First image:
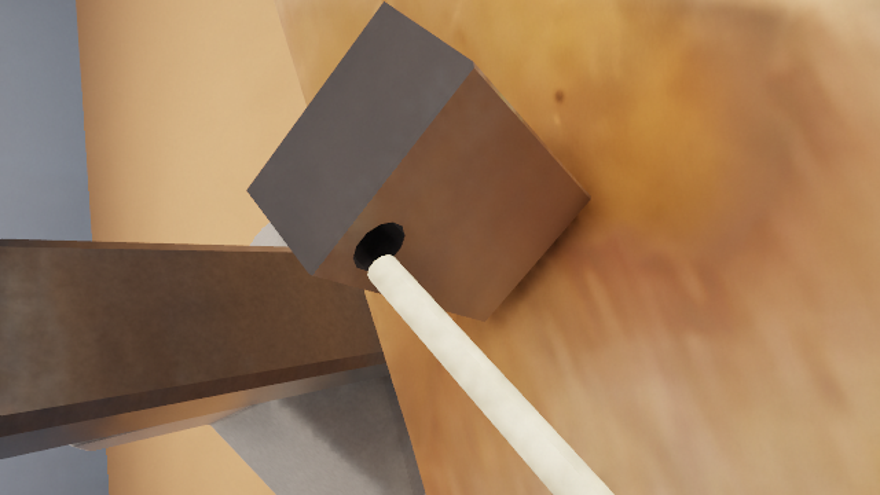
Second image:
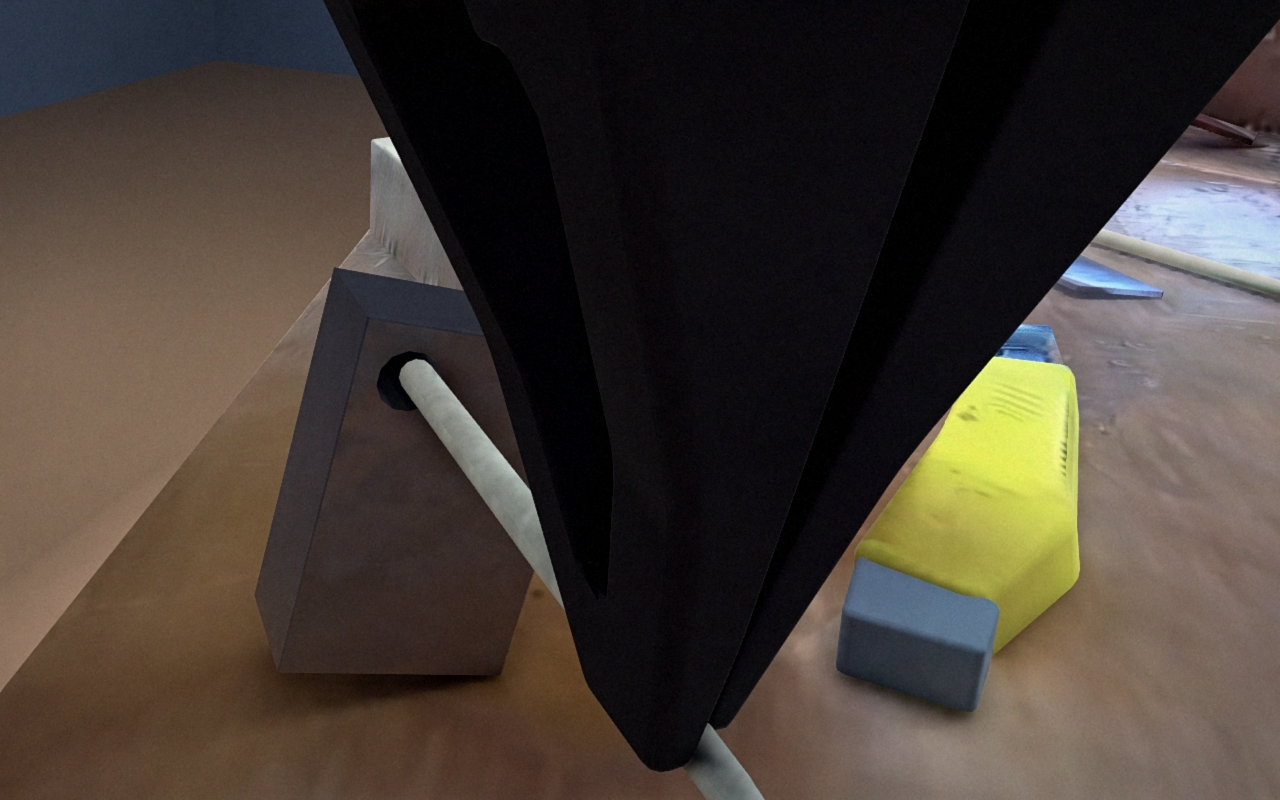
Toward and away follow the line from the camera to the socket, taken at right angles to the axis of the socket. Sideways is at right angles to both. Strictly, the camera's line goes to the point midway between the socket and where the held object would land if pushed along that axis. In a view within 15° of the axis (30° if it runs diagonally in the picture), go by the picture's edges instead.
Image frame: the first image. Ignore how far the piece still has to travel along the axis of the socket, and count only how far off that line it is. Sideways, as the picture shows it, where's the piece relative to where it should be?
Too far left
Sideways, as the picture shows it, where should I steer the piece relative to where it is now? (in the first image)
Further right
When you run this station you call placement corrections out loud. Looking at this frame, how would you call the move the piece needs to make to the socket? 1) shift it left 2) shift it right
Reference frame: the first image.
2
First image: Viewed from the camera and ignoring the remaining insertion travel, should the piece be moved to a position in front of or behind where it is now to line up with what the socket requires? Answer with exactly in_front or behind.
behind
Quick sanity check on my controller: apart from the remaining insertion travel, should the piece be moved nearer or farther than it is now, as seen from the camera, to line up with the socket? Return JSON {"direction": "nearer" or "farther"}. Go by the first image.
{"direction": "farther"}
